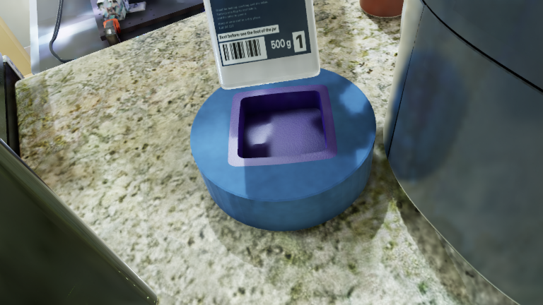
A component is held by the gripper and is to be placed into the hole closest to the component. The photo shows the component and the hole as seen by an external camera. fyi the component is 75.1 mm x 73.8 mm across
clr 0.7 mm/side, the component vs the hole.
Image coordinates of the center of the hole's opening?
(280, 122)

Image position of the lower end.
(272, 77)

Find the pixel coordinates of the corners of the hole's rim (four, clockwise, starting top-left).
(240, 96), (319, 89), (328, 152), (236, 160)

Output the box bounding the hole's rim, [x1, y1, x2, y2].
[236, 89, 328, 160]

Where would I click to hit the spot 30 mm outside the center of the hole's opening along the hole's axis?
(277, 96)

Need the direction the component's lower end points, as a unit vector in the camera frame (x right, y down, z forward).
[0.15, 0.94, 0.31]

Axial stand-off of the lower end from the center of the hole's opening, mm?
46.6 mm

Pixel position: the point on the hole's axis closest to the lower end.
(274, 81)

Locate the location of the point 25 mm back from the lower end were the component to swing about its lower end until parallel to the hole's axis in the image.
(268, 50)

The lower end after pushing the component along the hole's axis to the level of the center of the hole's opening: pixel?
(278, 118)

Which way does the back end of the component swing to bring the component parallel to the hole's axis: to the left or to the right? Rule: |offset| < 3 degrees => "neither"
neither

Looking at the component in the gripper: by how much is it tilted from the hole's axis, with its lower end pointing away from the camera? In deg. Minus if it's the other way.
-32

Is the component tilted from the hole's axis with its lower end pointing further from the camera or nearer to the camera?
nearer

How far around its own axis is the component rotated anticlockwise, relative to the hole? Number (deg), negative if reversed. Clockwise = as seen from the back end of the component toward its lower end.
1

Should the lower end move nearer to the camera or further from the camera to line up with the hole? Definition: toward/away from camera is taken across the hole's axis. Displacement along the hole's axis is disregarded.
nearer

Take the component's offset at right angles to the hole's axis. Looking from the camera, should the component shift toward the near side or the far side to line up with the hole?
Near side
